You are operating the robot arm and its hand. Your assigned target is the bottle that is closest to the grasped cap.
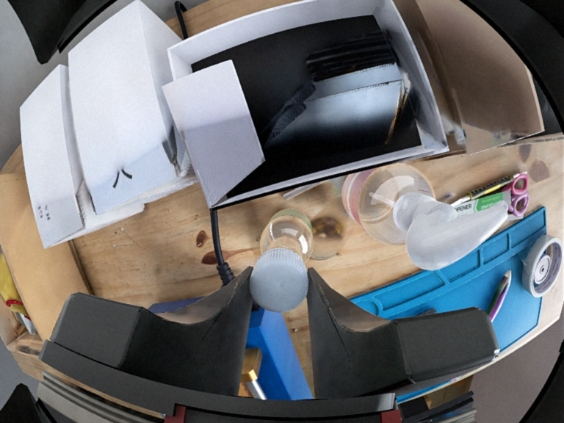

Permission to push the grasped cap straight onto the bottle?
No. Swing the grasped cap's tail end 2° to the left and 5° away from the viewer, pivoting on its leading end. Then push it straight on.
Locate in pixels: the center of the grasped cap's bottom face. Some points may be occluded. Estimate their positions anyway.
x=280, y=273
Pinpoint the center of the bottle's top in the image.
x=282, y=262
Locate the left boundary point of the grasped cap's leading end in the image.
x=254, y=267
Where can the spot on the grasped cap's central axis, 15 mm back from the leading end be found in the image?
x=279, y=282
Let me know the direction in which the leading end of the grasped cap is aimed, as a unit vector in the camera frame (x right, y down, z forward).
[0.02, -0.09, 1.00]
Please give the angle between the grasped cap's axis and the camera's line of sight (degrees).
19
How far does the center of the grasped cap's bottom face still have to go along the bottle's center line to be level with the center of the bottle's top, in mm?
18.0 mm
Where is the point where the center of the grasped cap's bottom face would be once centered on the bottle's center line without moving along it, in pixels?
x=279, y=273
